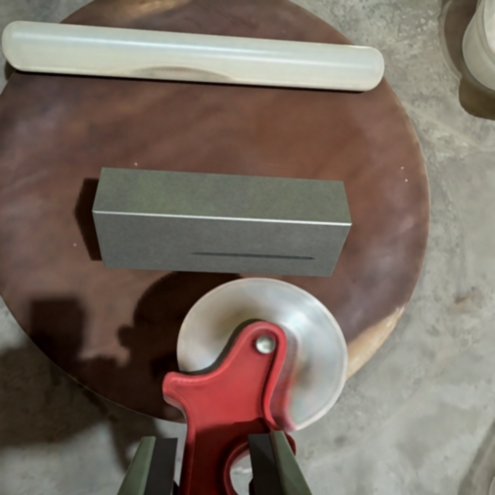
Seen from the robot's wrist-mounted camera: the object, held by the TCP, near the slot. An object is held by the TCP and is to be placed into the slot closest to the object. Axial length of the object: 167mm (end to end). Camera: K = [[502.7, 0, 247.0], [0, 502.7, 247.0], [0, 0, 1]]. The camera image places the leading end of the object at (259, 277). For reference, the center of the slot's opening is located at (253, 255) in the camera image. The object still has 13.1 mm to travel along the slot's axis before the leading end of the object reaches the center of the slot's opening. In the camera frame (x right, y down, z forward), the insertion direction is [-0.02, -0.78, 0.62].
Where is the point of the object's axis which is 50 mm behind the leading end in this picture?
(265, 381)

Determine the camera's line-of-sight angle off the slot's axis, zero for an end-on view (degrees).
52 deg

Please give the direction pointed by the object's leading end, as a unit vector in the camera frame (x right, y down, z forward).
[-0.03, -0.78, 0.63]

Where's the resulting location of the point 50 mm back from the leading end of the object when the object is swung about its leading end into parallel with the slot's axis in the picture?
(264, 381)

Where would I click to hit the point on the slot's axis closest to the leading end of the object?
(254, 278)

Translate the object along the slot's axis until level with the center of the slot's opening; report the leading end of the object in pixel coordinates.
(258, 255)
